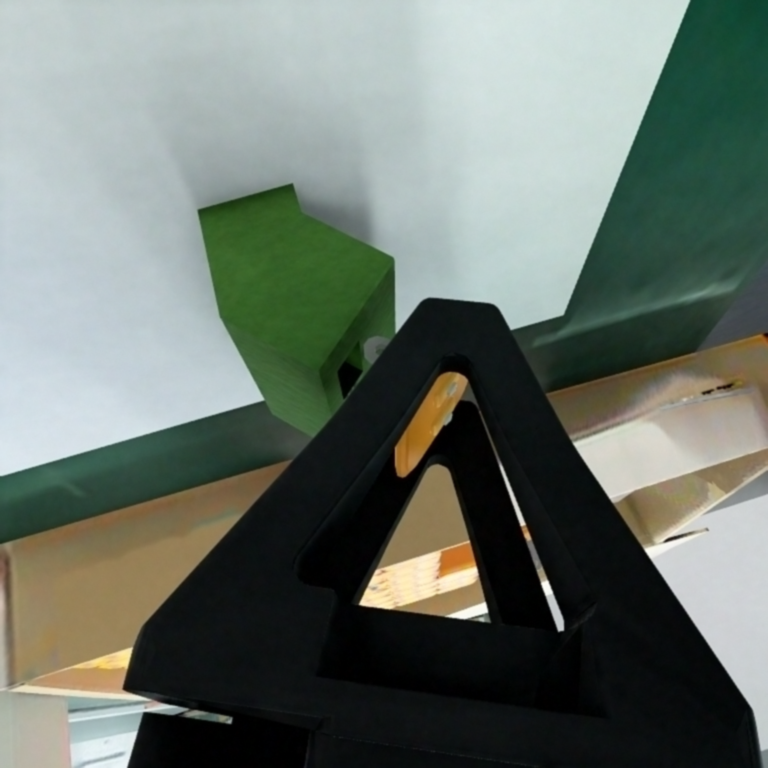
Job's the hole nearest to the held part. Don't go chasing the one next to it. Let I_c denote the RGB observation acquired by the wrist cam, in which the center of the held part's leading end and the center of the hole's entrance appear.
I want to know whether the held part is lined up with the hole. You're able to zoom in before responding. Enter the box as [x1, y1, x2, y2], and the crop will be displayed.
[310, 230, 520, 440]
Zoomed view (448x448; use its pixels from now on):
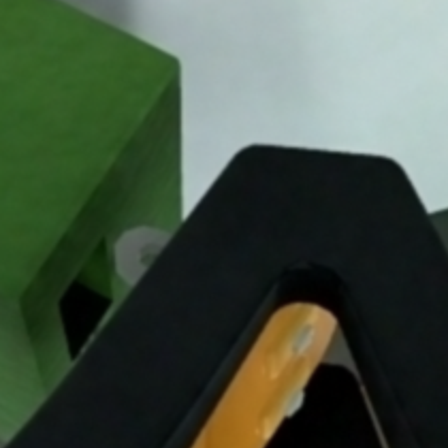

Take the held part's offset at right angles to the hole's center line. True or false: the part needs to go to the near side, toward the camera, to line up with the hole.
False

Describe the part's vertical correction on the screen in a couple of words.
Move it down

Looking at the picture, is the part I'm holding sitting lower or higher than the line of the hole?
higher

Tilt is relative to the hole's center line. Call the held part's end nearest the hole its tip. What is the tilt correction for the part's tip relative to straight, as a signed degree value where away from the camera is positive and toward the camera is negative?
-5°

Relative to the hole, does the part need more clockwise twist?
No.

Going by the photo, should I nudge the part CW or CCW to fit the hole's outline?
Nudge it 8° CCW.

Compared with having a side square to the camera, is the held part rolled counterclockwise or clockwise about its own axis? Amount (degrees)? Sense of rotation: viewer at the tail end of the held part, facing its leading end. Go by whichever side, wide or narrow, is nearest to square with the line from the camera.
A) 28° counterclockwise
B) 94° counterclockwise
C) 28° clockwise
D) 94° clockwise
C

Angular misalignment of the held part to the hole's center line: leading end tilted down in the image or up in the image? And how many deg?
0°

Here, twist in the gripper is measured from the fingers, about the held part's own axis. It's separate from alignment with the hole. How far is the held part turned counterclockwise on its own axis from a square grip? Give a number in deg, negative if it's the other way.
1
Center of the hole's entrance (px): (87, 302)
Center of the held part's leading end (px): (122, 278)
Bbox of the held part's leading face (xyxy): [104, 219, 138, 333]
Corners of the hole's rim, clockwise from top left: (104, 234), (113, 301), (71, 364), (58, 302)
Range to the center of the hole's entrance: 14.6 cm
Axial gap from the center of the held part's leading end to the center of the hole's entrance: 5 mm
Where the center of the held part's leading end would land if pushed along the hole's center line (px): (81, 256)
